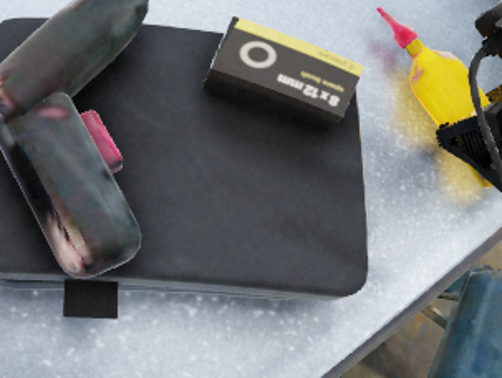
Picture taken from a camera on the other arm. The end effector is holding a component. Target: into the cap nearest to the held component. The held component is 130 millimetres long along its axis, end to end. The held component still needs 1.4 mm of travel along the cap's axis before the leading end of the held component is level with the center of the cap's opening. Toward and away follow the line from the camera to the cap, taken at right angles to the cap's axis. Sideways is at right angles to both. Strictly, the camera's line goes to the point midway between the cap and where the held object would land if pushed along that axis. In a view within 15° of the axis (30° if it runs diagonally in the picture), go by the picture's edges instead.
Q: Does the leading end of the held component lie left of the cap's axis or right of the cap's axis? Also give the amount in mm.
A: left, 0.2 mm
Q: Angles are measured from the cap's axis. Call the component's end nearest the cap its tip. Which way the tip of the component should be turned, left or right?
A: It should be turned to the left.
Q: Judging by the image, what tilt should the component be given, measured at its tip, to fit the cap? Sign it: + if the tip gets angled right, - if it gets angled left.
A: -3.2°
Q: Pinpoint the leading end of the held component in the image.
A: [411, 43]
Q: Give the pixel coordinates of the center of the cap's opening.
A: [410, 42]
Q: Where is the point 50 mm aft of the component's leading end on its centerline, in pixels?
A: [449, 93]
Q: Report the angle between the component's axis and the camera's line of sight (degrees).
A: 85.6 degrees
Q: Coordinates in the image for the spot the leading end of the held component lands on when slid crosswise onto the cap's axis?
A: [411, 43]
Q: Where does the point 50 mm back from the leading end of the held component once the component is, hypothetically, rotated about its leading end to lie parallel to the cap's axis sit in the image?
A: [451, 91]
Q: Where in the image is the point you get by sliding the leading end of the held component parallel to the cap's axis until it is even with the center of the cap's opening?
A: [410, 41]
